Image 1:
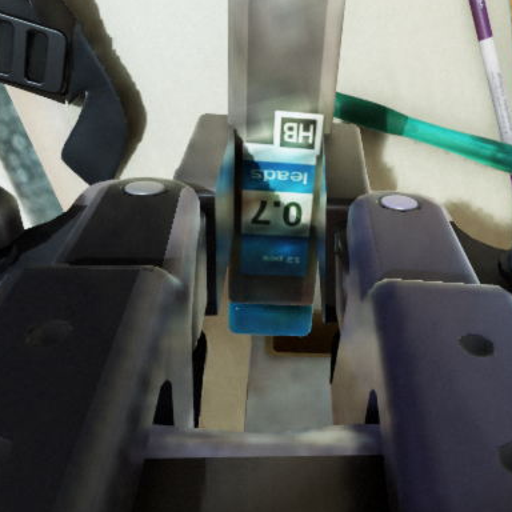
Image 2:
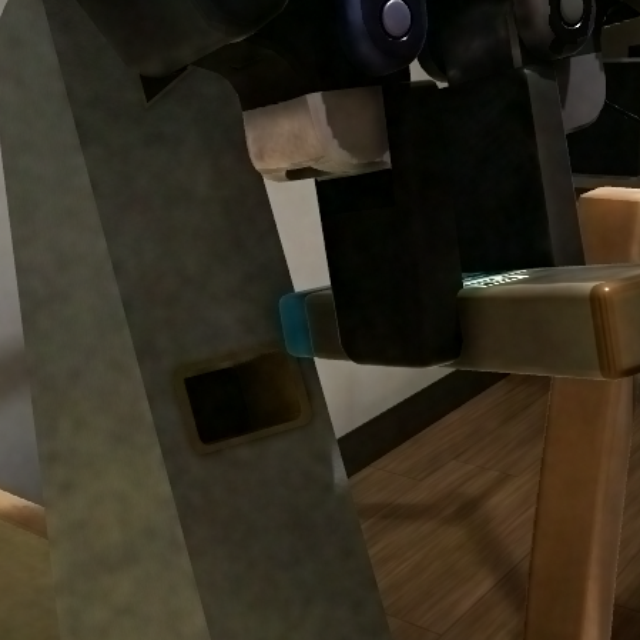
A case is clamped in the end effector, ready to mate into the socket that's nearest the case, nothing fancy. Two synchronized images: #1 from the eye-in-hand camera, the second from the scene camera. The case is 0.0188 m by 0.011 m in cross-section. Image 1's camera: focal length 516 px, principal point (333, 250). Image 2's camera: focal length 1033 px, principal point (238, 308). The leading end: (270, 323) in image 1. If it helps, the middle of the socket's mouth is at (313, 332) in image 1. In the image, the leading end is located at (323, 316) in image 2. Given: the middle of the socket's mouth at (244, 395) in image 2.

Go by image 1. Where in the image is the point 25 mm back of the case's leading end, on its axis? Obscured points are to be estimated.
(274, 230)

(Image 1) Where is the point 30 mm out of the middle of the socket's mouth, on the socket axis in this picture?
(325, 251)

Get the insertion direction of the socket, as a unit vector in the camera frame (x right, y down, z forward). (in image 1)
[-0.12, 0.73, 0.67]

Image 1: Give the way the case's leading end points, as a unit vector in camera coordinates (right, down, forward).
[-0.10, 0.85, 0.51]

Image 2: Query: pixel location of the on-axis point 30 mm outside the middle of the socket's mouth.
(322, 371)

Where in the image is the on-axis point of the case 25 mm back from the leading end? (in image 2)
(409, 316)

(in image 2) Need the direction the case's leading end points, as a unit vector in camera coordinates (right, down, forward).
[-0.46, 0.00, 0.89]

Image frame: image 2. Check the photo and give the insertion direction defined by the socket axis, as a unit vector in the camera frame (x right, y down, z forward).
[-0.41, 0.20, 0.89]

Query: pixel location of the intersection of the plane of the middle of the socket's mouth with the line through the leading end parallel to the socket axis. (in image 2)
(285, 331)

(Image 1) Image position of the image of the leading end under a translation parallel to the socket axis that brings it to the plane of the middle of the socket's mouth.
(267, 361)

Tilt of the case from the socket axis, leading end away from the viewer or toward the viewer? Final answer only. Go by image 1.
toward

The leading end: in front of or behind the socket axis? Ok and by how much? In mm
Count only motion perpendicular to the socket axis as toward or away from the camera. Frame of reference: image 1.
11 mm in front

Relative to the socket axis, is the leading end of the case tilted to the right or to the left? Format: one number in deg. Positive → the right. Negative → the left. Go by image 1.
1
